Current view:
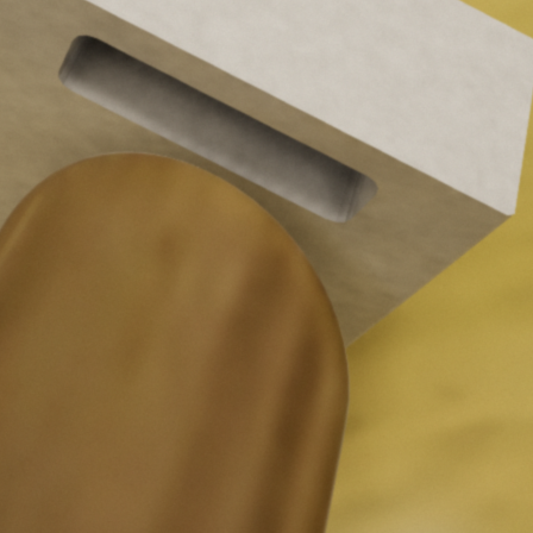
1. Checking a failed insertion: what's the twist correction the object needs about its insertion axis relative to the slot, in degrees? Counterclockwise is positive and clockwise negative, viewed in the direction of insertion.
6°
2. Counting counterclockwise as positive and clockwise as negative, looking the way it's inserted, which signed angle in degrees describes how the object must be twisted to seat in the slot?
6°
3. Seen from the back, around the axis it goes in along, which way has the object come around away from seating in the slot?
Clockwise
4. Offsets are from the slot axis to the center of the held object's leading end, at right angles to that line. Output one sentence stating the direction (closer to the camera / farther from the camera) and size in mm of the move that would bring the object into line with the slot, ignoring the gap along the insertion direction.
Move it 2 mm closer to the camera.
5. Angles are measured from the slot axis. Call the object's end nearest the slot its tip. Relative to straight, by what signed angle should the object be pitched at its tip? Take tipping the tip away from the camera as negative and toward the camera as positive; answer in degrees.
+14°
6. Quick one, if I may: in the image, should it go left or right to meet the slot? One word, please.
left
